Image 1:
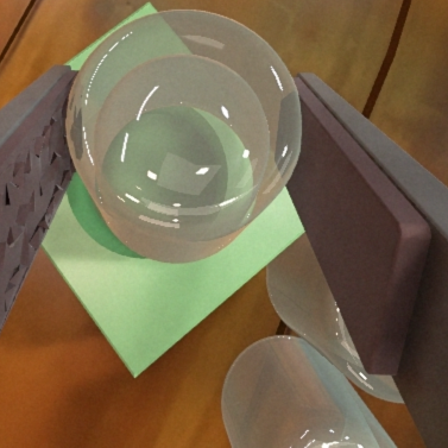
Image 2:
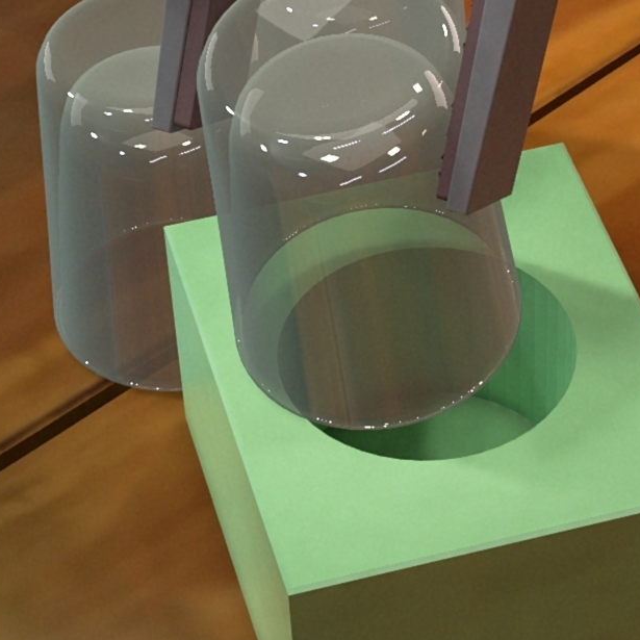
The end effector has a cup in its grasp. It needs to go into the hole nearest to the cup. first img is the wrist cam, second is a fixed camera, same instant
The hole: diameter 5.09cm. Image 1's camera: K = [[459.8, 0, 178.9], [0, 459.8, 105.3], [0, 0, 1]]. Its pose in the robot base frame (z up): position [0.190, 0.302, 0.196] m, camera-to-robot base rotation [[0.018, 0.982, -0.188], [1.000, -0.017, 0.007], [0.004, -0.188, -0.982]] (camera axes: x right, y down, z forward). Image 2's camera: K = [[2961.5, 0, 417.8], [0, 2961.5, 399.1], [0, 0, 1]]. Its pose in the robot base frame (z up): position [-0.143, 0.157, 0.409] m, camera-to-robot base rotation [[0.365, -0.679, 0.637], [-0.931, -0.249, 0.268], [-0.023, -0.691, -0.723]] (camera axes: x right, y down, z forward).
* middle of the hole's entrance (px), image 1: [146, 173]
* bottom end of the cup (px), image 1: [176, 178]
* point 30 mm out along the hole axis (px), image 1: [138, 168]
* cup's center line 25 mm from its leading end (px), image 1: [179, 159]
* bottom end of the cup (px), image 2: [378, 315]
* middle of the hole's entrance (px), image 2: [426, 350]
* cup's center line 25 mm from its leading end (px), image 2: [360, 221]
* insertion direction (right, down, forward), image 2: [0.02, 0.69, 0.72]
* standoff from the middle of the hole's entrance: 3.6 mm
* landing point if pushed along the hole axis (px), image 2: [378, 330]
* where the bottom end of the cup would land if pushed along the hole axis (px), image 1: [176, 178]
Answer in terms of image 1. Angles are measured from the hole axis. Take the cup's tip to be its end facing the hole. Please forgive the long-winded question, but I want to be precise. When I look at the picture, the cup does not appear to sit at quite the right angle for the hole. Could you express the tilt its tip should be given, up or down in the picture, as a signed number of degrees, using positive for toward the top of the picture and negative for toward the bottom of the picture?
+9°
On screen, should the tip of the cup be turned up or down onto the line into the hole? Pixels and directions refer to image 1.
up
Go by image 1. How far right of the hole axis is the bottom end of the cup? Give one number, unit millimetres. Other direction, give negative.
+9.5
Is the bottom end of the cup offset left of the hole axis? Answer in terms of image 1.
no
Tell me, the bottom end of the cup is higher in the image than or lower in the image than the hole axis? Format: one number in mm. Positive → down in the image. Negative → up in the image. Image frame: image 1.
+1.5
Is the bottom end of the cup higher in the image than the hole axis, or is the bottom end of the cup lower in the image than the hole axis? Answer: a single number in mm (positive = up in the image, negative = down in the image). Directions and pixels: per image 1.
-1.5
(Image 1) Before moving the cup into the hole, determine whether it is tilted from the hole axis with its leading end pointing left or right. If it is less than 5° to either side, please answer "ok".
ok
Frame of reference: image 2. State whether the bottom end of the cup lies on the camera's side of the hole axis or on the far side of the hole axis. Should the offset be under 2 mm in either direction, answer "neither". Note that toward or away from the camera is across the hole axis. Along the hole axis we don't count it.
far side
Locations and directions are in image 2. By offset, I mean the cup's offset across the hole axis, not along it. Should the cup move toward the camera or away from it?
toward
